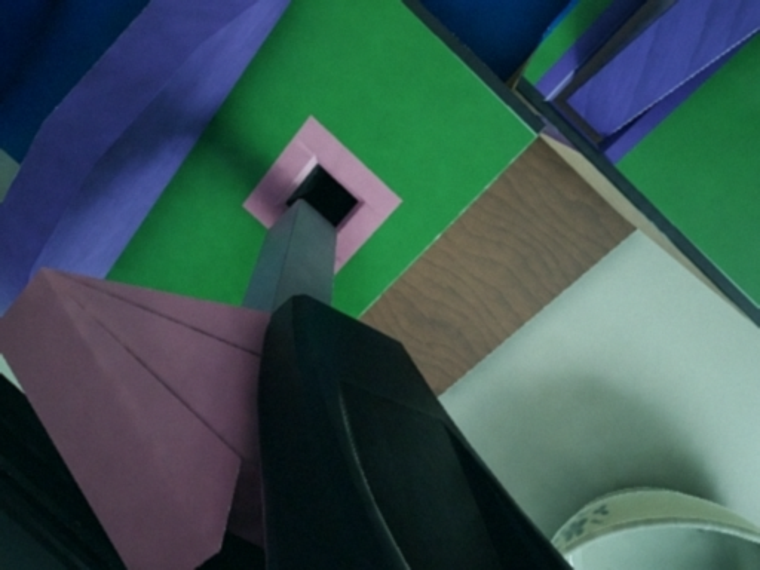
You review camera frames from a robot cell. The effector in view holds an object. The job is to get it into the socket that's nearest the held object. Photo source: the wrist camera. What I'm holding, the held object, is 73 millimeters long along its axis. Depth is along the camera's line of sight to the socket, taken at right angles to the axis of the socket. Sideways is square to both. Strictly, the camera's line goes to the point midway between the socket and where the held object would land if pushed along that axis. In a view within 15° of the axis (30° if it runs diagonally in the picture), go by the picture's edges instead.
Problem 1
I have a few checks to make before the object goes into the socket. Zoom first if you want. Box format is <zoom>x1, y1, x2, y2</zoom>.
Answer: <zoom>190, 50, 470, 330</zoom>
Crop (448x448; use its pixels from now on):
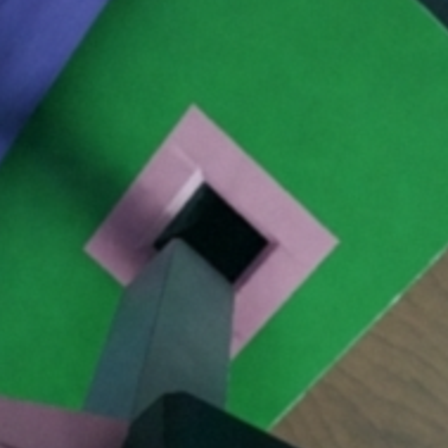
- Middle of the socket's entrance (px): (207, 245)
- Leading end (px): (182, 276)
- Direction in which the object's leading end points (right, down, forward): [-0.04, -0.52, 0.85]
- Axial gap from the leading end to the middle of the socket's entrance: 1.7 mm
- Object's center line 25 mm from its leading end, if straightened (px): (98, 331)
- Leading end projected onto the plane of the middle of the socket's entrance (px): (186, 274)
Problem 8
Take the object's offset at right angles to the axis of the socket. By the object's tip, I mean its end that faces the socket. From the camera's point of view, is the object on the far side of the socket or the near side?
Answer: The far side
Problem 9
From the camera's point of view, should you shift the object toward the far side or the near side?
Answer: The near side
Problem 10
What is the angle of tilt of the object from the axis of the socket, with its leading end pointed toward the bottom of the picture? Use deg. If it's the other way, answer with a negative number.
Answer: -17
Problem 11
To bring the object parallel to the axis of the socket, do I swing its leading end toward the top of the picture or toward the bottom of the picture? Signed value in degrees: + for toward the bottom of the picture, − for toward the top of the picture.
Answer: 17
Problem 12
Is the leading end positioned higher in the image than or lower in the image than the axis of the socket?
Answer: Lower
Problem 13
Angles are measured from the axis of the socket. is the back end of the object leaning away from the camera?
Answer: no
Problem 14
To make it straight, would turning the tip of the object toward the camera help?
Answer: Yes
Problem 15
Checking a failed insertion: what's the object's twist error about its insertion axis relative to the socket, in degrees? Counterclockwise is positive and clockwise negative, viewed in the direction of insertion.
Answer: -5°
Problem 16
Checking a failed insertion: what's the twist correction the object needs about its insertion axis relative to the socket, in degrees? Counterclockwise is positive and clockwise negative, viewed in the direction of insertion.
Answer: 5°
